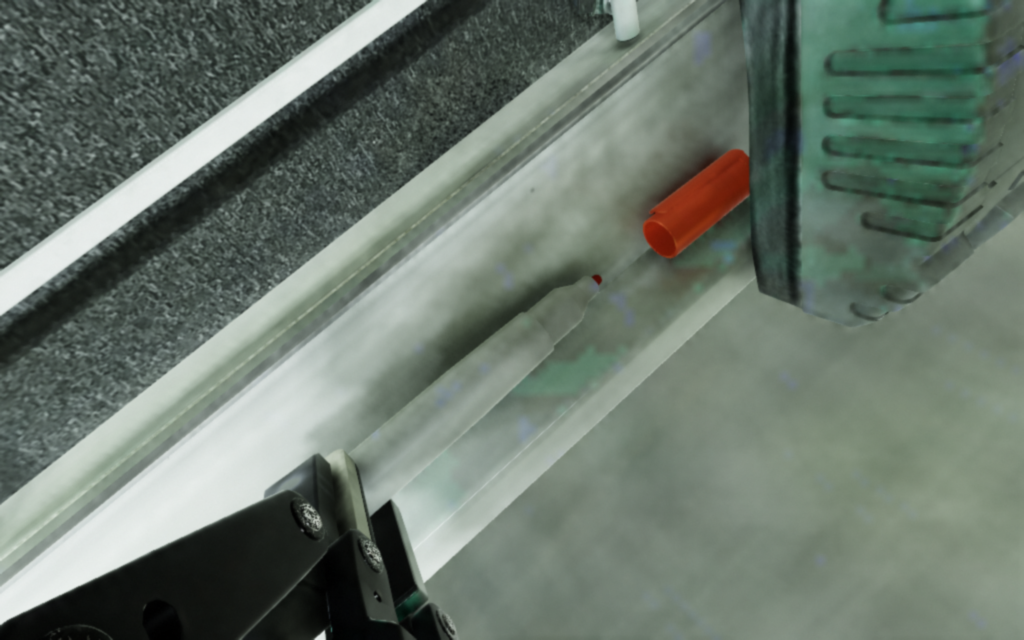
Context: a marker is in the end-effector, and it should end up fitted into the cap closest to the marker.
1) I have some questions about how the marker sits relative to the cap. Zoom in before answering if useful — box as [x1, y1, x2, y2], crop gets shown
[520, 160, 750, 390]
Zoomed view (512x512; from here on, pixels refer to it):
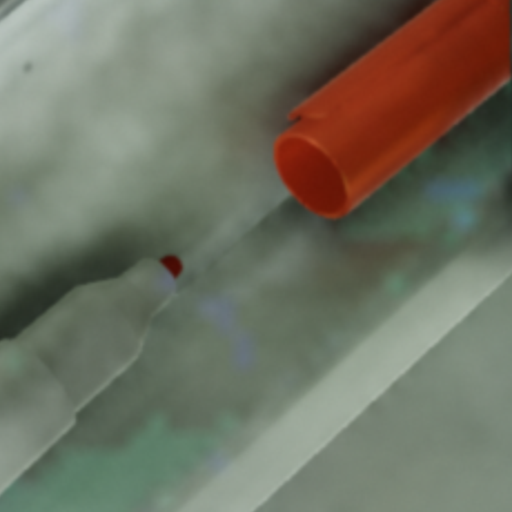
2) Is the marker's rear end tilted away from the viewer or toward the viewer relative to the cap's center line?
Toward
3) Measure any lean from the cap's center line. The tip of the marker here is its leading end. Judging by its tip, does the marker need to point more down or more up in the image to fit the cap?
down
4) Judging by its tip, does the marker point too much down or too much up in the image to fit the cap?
up
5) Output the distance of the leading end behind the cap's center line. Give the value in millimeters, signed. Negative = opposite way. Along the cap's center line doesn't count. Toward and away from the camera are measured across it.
2.2
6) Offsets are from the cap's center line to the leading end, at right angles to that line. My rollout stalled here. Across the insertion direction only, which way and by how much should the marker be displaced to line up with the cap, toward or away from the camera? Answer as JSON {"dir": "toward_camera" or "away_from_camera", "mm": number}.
{"dir": "toward_camera", "mm": 2.2}
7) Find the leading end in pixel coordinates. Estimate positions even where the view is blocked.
[177, 260]
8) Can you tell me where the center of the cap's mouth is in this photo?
[311, 176]
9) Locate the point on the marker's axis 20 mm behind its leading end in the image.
[85, 340]
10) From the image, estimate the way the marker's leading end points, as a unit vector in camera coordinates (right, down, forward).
[0.73, -0.61, 0.31]
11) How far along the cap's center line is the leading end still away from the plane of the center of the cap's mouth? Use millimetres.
25.0 mm
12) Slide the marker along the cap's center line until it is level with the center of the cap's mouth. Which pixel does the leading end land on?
[295, 169]
